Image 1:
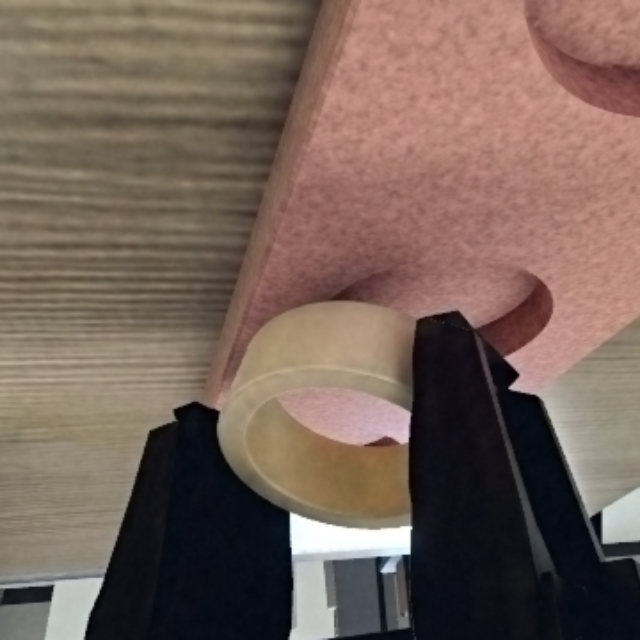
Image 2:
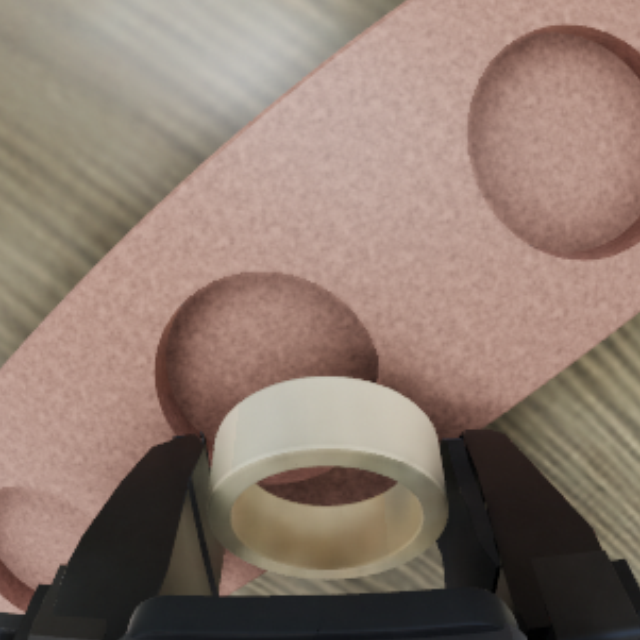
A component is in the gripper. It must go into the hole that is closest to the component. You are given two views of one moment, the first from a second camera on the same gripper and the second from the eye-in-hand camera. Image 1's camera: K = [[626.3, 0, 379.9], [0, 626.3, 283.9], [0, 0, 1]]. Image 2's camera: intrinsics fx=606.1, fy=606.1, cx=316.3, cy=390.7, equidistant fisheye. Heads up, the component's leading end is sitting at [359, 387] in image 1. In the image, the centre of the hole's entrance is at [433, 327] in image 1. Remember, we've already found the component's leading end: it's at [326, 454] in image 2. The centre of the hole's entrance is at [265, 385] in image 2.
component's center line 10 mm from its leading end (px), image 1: [349, 433]
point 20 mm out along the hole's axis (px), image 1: [449, 429]
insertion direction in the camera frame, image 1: [-0.09, -0.84, 0.54]
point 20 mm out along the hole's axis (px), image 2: [253, 431]
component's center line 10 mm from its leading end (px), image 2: [327, 500]
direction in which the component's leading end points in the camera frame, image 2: [0.00, -0.71, 0.70]
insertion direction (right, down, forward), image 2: [0.03, -0.38, 0.92]
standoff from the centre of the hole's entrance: 12 mm
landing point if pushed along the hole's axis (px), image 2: [327, 426]
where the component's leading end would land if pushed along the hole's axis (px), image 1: [354, 329]

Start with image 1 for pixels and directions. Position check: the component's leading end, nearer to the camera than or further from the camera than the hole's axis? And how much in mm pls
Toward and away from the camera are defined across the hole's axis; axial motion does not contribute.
3 mm nearer

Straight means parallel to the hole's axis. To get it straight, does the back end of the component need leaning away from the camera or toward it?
Away from the camera

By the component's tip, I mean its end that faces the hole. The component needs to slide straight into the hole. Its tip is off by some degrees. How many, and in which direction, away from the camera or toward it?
19.8 degrees, away from the camera.

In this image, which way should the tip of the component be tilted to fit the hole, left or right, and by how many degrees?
Left, 11.1 degrees

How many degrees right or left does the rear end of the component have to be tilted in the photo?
11.1° right.

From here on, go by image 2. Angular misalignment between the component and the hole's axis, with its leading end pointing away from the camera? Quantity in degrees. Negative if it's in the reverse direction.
-22.1
